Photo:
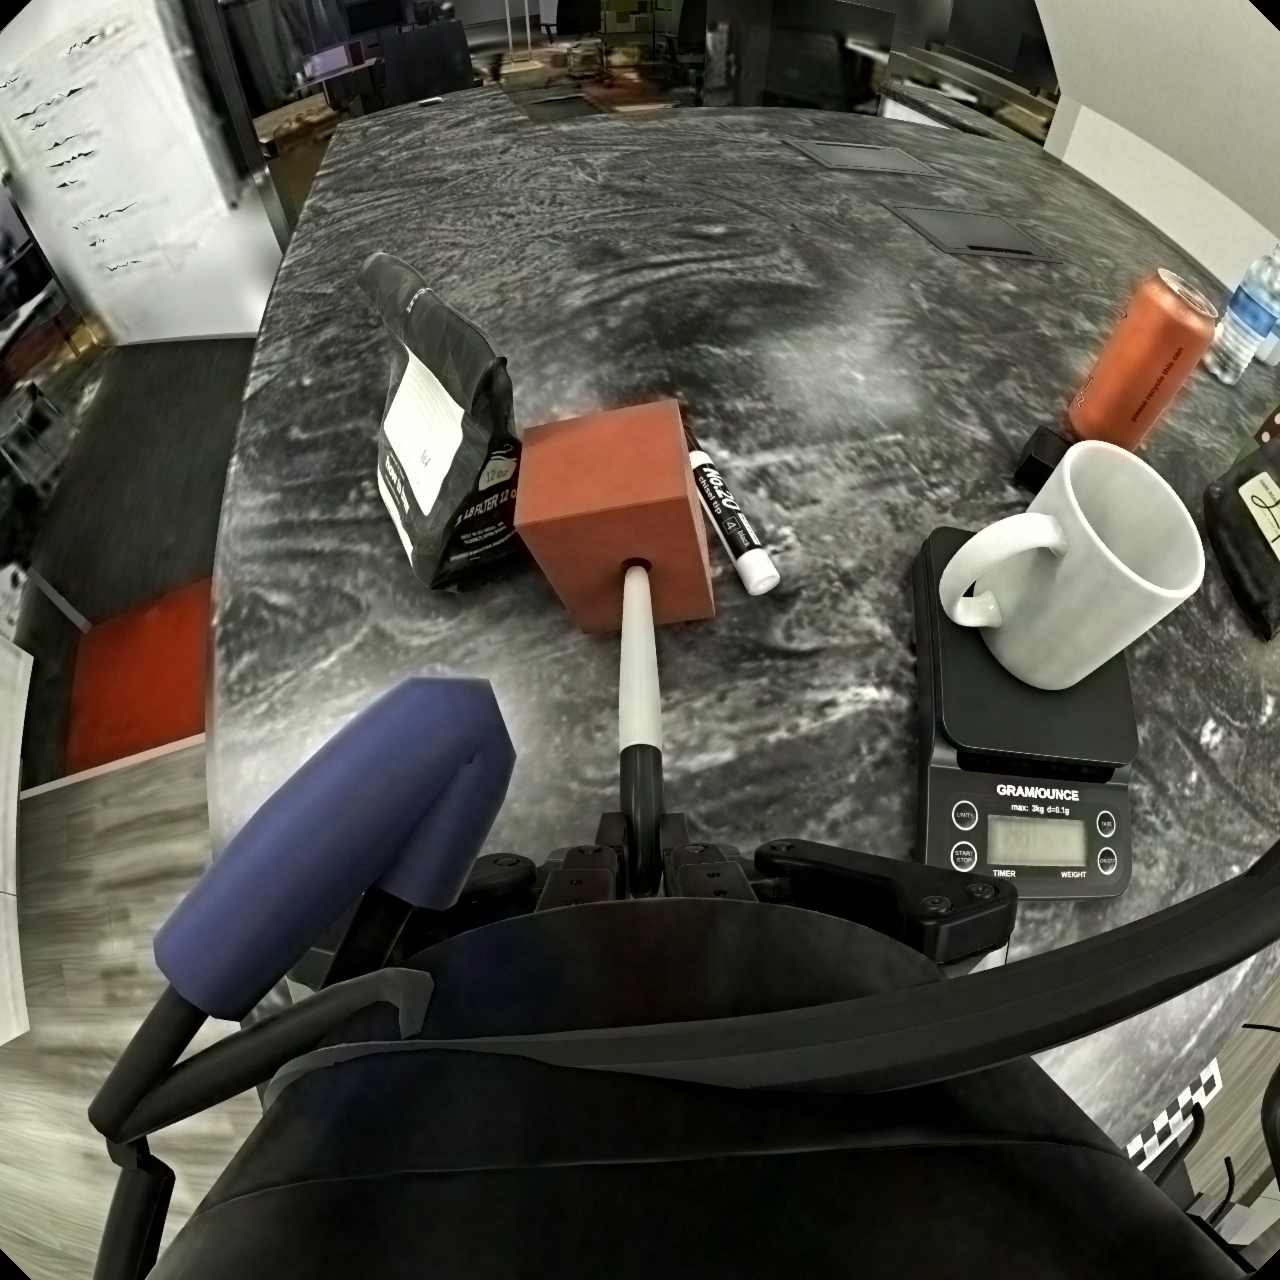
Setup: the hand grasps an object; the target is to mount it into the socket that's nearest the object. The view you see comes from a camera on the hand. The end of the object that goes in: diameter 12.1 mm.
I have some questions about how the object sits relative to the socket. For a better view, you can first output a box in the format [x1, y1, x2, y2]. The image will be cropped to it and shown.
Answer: [590, 530, 720, 660]
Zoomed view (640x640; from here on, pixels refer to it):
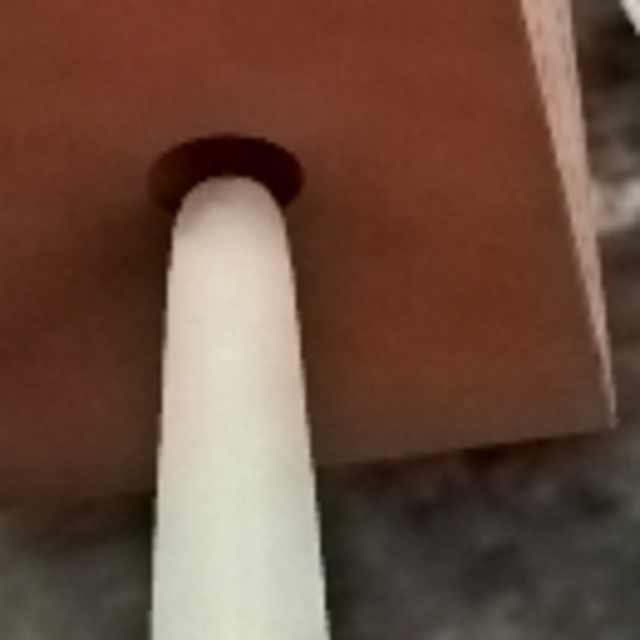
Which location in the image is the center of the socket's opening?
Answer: [225, 180]
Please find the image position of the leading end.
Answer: [228, 199]
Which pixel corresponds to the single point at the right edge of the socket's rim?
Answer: [304, 177]
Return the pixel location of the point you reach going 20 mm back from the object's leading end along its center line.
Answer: [232, 367]
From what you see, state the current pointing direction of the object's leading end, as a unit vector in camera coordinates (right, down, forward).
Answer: [-0.02, -0.75, 0.66]
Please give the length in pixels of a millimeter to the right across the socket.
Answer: 11.8
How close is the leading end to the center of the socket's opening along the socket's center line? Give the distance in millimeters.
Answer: 1.7 mm
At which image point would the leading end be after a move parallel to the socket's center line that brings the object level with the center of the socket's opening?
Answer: [228, 182]
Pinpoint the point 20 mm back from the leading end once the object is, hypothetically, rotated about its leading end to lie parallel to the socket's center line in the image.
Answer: [236, 405]
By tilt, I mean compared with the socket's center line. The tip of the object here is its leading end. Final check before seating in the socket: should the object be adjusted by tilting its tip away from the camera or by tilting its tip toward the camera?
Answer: It should be adjusted by tilting its tip 14.4° toward the camera.
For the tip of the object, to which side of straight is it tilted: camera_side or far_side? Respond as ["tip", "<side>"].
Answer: ["tip", "far_side"]
